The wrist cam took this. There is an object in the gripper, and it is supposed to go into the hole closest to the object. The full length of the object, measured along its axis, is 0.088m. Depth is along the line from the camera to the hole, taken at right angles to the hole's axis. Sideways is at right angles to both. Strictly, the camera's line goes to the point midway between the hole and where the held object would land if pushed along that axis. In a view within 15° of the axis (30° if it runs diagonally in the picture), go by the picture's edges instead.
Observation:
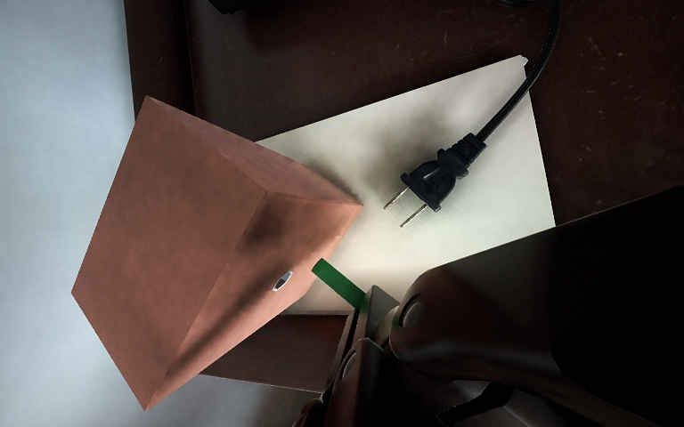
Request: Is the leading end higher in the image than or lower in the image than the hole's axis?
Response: higher
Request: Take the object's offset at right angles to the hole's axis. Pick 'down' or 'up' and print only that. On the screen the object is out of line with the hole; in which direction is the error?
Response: up
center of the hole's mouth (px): [282, 281]
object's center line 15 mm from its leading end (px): [344, 288]
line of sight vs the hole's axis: 74 deg
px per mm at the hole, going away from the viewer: 0.7
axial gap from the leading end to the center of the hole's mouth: 6.0 mm
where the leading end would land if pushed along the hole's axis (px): [305, 255]
